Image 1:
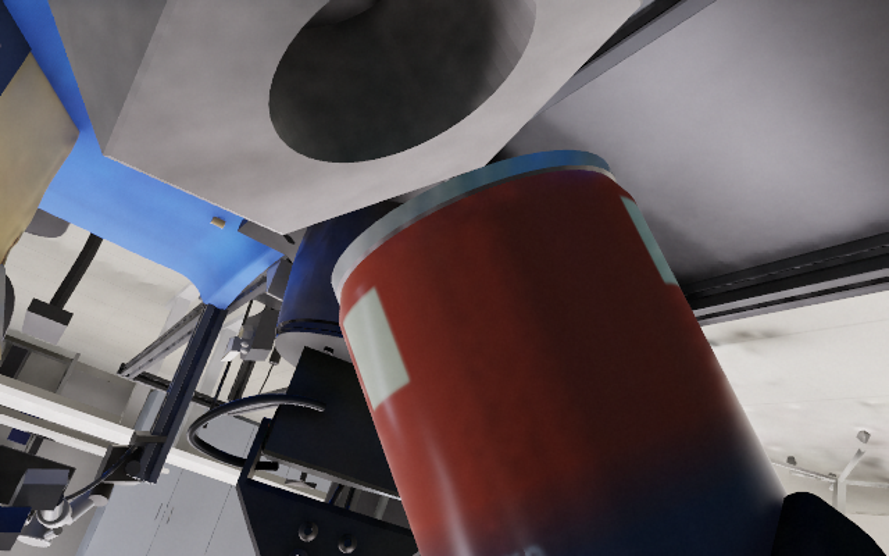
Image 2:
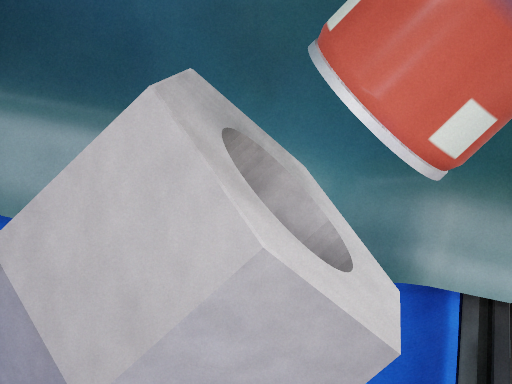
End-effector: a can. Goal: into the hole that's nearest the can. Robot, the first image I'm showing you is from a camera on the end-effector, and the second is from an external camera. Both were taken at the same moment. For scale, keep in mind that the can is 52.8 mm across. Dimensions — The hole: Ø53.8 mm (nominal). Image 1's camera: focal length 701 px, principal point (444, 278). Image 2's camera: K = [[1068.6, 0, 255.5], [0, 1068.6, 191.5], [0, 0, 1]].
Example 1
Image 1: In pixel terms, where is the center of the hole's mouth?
(408, 71)
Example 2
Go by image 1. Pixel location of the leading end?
(473, 237)
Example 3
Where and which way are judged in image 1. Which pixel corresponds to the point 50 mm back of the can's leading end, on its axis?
(598, 525)
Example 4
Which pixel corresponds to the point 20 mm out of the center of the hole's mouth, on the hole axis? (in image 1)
(455, 157)
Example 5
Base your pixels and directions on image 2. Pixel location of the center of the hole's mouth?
(288, 198)
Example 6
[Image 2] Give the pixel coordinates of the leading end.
(375, 111)
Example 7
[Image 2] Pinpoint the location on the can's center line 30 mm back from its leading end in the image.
(456, 32)
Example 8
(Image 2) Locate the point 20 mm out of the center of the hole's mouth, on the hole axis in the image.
(341, 151)
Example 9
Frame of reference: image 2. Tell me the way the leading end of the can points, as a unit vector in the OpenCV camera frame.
[-0.68, 0.67, 0.29]
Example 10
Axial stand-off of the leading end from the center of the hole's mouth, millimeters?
34.6 mm
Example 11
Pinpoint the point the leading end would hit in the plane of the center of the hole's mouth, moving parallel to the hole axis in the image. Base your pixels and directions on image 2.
(282, 195)
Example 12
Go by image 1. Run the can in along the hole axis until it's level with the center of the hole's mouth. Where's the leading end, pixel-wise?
(390, 83)
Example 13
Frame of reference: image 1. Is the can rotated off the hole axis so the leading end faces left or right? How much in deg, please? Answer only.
Right, 4.5 deg
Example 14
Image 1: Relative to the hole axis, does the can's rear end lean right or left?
Left
